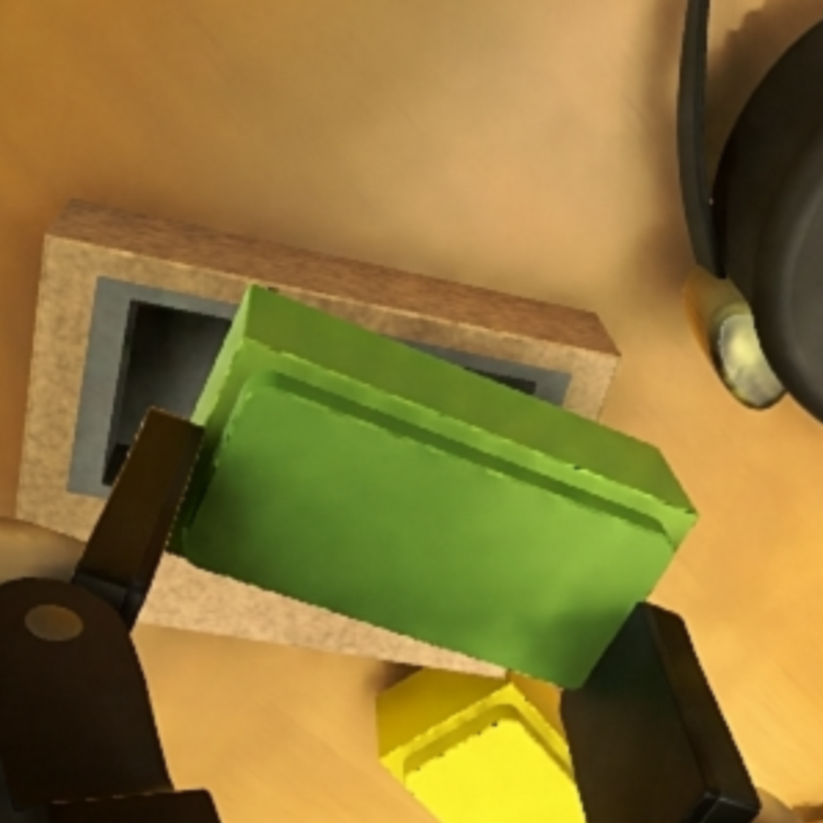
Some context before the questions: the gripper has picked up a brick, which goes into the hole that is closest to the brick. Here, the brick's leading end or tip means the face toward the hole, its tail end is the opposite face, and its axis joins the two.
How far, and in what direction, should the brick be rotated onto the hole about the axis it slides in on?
11 degrees counterclockwise
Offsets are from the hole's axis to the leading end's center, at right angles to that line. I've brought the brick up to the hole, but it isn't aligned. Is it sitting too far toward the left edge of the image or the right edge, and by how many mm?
The right edge, 15 mm
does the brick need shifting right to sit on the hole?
no
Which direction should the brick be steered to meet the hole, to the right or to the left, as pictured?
It should be steered to the left.
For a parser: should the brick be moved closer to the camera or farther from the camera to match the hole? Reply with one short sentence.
It should be moved farther from the camera.
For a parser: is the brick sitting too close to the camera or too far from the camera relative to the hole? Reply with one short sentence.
It is too close to the camera.
